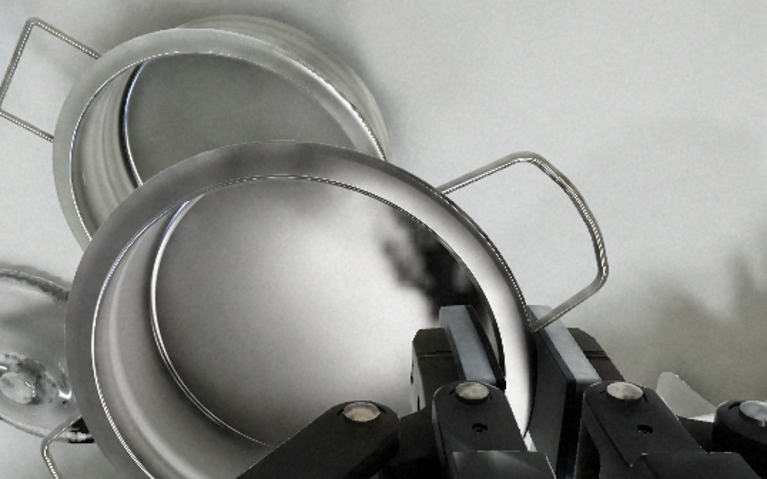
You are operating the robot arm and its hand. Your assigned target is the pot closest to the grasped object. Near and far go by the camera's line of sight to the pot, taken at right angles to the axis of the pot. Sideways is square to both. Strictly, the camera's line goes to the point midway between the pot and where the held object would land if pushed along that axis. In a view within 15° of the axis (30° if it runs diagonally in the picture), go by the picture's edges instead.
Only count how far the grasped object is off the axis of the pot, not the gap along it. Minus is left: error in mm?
33.5 mm
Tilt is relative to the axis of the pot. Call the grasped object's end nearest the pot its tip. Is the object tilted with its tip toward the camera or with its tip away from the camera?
It's tilted 14° with its tip away from the camera.
